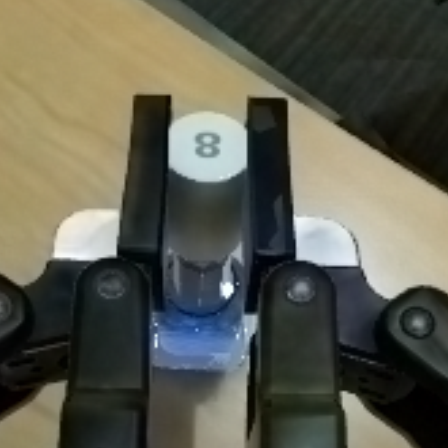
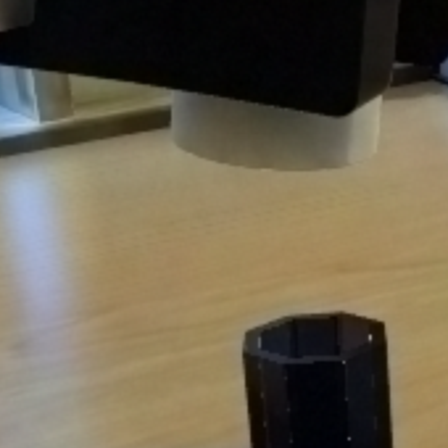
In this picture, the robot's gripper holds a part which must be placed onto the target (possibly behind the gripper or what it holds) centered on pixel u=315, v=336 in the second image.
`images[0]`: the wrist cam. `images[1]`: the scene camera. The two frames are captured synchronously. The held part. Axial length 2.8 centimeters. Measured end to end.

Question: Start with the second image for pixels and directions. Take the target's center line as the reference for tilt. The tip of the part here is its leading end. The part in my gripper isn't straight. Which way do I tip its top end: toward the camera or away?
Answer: Away from the camera.

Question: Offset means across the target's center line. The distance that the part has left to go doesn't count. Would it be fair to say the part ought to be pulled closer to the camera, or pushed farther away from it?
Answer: pulled

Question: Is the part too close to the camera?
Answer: No.

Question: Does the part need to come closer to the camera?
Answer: Yes.

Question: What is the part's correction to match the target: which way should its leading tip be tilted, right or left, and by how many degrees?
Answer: Right, 8 degrees

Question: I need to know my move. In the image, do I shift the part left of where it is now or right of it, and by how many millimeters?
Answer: Right of it, 2.3 mm
